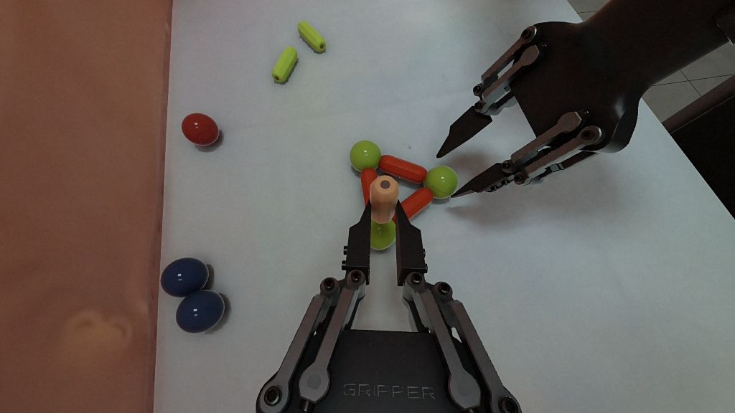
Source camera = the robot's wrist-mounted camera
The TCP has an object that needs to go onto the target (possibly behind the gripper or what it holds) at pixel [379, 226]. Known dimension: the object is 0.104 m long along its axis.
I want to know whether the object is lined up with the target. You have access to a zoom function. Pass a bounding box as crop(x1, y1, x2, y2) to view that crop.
crop(330, 160, 430, 260)
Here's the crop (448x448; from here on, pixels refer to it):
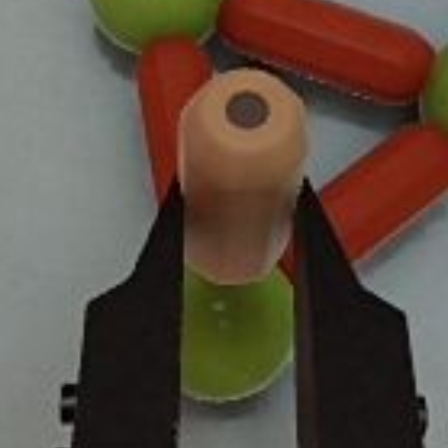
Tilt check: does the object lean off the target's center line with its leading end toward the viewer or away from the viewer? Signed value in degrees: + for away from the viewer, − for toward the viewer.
-4
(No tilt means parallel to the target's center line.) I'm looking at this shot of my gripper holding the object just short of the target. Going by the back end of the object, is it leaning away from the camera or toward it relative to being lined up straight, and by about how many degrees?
Away from the camera, 4°
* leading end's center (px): (224, 297)
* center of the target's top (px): (222, 299)
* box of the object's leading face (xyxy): [151, 230, 297, 368]
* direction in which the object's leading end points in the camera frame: [0.01, 0.40, 0.92]
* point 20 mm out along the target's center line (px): (229, 271)
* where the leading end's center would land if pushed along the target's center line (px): (223, 300)
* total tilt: 4°
